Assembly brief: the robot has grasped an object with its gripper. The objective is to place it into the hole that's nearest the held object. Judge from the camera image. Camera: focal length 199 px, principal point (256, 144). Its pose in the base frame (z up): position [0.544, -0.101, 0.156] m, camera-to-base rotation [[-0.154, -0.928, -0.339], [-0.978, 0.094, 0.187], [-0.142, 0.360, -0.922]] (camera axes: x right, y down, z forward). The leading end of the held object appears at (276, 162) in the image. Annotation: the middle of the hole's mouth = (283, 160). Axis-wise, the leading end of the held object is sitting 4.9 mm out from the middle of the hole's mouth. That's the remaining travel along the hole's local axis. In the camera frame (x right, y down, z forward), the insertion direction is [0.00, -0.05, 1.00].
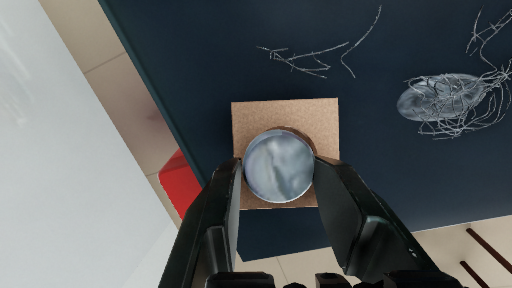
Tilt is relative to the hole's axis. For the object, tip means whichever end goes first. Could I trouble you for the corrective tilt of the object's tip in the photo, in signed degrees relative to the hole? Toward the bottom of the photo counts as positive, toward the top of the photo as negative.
+7°

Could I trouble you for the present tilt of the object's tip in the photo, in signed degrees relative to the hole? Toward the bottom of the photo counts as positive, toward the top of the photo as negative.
-7°

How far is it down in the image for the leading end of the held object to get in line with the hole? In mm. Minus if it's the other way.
0

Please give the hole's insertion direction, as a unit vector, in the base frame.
[-0.29, 0.18, -0.94]

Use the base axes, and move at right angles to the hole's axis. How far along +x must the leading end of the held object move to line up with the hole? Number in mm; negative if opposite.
0

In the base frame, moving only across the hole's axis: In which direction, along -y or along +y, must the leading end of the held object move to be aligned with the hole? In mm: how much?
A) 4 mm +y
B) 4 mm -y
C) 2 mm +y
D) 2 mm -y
B

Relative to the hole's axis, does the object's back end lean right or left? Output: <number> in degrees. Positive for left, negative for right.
0

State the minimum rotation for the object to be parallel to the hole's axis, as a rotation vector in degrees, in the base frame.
[1, 7, 1]

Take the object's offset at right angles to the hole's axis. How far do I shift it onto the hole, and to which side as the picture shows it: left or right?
4 mm to the right
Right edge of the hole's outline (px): (318, 160)
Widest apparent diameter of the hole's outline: 70 px
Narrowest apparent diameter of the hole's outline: 68 px
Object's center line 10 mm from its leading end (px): (278, 167)
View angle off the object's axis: 16 degrees
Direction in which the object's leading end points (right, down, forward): [0.00, -0.17, 0.99]
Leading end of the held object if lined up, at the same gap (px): (284, 161)
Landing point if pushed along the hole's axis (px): (275, 161)
